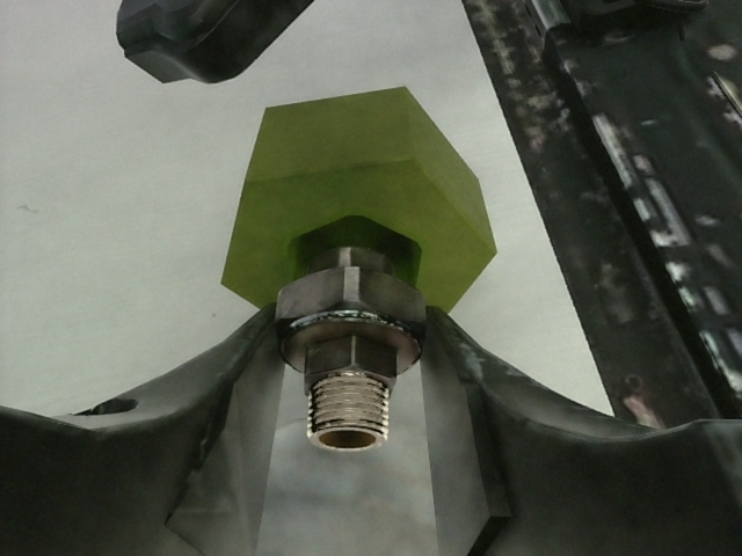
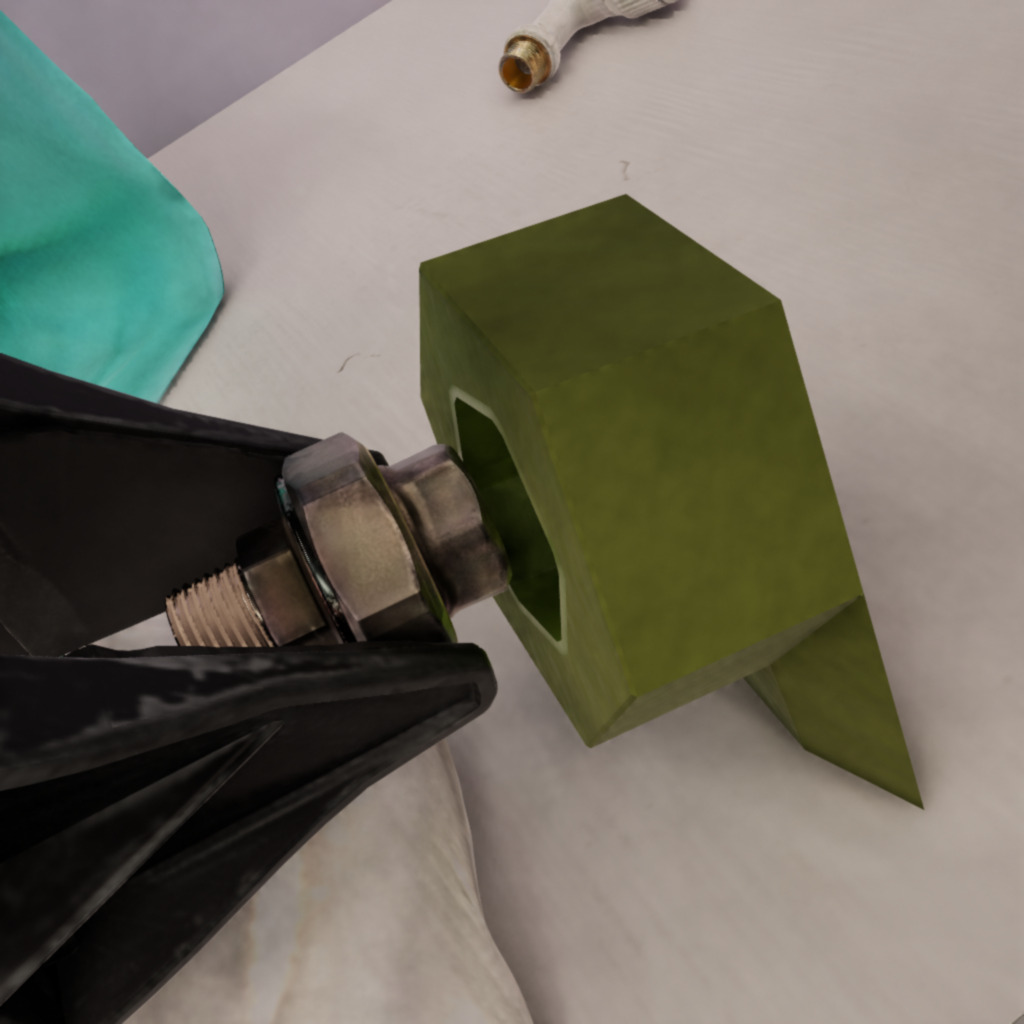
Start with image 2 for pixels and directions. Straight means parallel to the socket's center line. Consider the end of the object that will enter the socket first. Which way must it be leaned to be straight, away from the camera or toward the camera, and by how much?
Away from the camera, 5°
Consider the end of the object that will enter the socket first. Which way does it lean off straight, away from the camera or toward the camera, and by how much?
Toward the camera, 5°
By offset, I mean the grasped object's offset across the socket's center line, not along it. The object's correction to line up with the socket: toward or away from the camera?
Away
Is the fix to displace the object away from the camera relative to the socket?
Yes
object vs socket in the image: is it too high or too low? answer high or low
high
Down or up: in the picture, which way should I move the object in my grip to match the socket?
down
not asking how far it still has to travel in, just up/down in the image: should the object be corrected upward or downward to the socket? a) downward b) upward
a
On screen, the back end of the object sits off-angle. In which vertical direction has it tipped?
Down
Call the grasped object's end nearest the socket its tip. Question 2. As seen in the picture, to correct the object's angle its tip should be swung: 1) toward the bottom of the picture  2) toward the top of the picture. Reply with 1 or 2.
1
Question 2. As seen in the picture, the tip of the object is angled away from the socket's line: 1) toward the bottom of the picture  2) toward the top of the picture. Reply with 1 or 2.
2
